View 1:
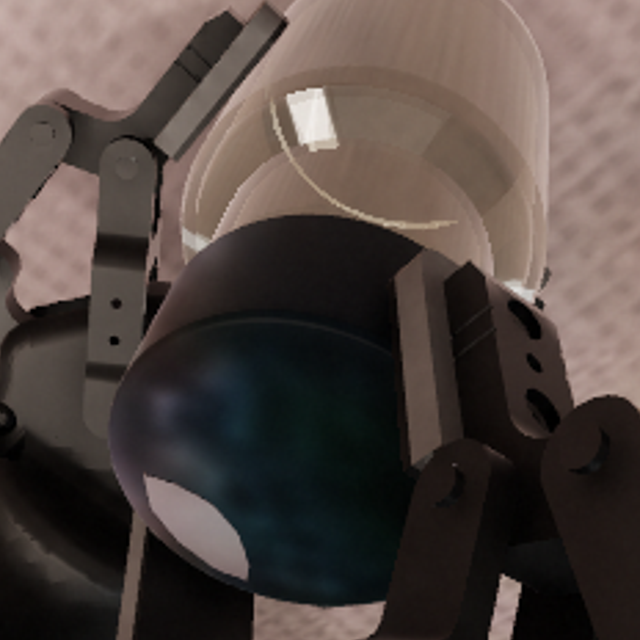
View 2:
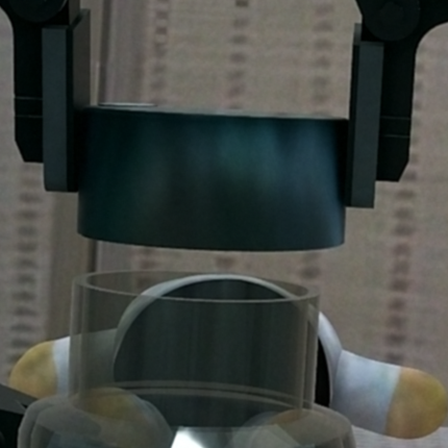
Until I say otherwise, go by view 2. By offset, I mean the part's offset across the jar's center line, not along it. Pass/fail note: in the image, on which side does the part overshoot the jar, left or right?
Right

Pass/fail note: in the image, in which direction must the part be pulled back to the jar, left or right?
Left

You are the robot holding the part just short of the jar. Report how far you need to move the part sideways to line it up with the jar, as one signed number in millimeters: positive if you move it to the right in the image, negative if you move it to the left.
-2.4 mm
